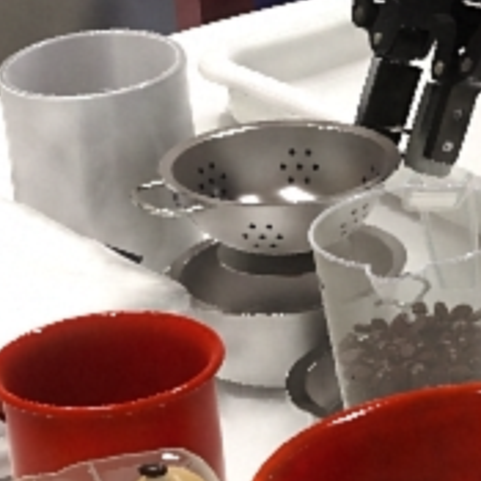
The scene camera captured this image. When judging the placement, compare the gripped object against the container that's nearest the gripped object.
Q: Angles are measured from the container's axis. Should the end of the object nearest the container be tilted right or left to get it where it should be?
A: right
